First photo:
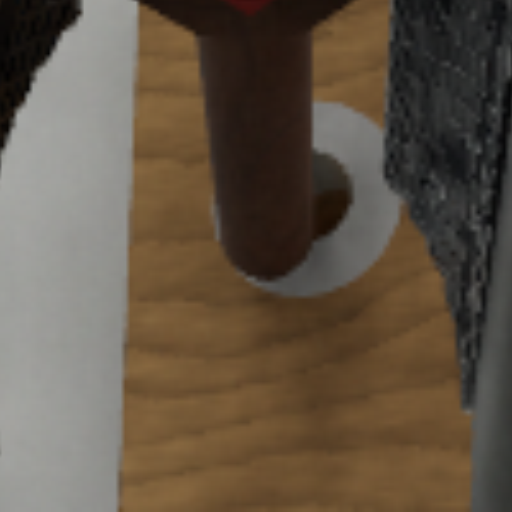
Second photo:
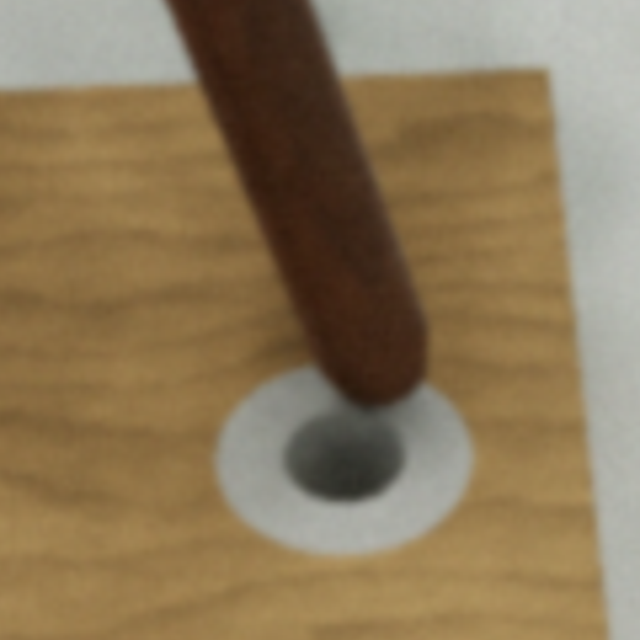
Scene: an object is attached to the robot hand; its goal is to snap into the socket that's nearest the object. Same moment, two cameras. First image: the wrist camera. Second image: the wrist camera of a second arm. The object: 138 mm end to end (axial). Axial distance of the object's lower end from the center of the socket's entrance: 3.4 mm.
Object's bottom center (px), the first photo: [267, 244]
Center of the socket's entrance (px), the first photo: [306, 195]
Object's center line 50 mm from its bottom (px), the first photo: [255, 54]
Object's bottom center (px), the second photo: [383, 374]
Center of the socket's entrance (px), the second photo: [344, 456]
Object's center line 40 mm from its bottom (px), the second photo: [245, 17]
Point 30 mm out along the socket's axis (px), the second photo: [332, 196]
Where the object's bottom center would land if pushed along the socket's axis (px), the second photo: [384, 402]
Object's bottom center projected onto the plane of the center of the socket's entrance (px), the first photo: [275, 254]
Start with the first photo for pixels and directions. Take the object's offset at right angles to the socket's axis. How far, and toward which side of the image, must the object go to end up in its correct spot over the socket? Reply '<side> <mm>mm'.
right 4.0mm
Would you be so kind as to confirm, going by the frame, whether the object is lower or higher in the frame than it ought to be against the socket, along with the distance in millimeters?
Lower, 6.7 mm
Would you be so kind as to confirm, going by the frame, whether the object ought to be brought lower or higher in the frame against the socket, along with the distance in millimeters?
Higher, 6.7 mm
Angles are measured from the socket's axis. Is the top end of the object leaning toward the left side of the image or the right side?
Right side
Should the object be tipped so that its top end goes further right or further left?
left
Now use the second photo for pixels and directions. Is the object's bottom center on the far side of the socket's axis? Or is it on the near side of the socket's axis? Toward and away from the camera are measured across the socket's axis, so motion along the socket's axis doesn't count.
Far side
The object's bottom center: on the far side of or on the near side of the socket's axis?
Far side
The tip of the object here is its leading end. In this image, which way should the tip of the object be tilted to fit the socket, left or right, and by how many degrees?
Left, 15.2 degrees
